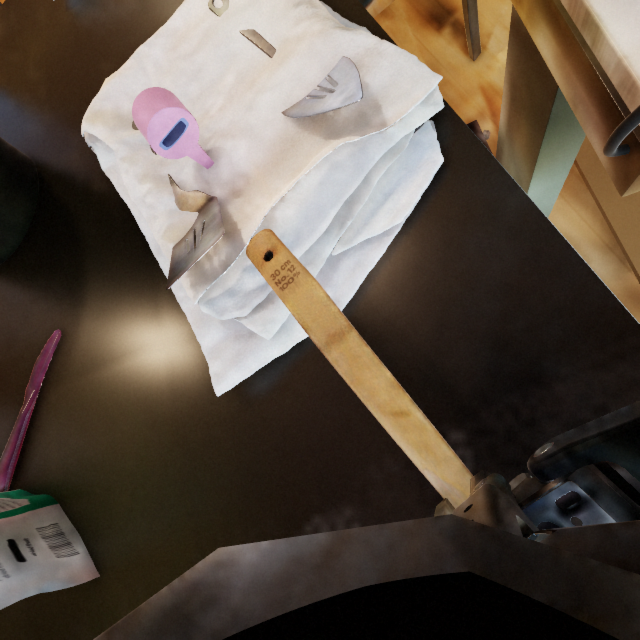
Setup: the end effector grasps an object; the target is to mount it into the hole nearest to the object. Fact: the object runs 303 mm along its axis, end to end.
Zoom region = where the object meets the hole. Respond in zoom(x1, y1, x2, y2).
zoom(60, 90, 330, 360)
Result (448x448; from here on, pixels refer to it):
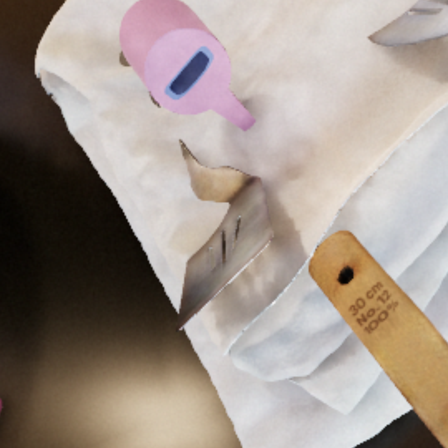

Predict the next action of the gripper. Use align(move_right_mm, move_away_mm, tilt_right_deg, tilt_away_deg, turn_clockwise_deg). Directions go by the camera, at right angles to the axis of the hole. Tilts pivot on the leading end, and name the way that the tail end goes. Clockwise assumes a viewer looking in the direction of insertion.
align(0.0, -0.4, -1, 8, 0)

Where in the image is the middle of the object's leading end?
(326,247)

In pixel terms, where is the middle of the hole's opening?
(190,74)

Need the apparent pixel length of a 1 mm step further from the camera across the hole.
2.2

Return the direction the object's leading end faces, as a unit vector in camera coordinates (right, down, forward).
[-0.55, -0.67, 0.51]

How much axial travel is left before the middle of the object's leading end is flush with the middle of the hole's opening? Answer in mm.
124.6 mm

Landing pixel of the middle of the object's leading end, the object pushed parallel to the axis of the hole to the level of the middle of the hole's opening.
(190,75)

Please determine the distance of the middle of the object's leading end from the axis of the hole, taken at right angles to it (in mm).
0.4
